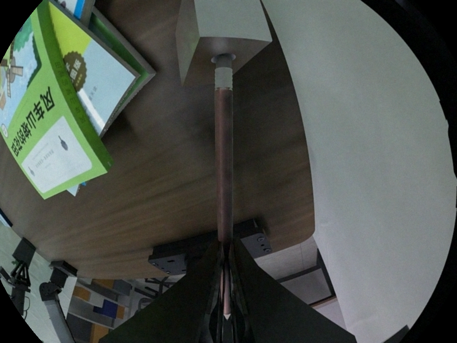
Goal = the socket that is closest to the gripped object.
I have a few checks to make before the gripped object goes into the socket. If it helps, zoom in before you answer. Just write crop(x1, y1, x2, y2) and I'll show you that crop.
crop(160, 40, 260, 140)
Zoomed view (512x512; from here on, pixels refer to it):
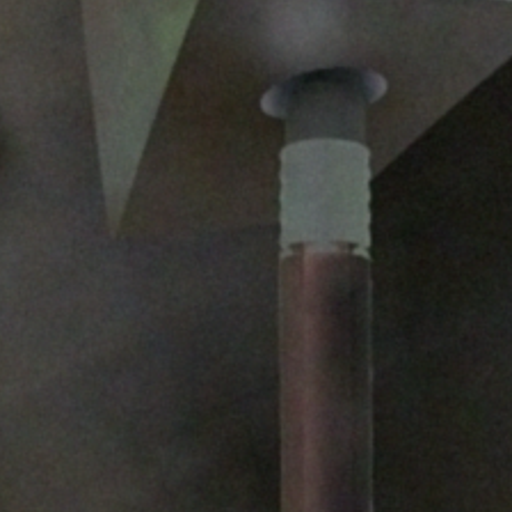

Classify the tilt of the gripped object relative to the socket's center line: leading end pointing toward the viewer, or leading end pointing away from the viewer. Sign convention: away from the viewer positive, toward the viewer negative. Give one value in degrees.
-1
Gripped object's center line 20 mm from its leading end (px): (325,306)
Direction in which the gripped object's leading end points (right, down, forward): [-0.01, -0.97, -0.24]
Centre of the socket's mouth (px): (323,95)

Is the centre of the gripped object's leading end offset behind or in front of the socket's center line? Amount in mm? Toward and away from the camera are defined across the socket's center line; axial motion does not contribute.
2.2 mm in front

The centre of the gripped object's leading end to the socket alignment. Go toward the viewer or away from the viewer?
Away
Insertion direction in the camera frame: [-0.16, -0.96, -0.22]

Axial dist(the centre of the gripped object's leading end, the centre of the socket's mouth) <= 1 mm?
Yes
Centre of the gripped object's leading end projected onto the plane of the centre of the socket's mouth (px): (323,85)
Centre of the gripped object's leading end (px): (324,92)
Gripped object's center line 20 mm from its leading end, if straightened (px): (362,302)
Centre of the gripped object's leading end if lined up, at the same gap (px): (325,101)
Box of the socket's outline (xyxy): [260, 67, 387, 120]
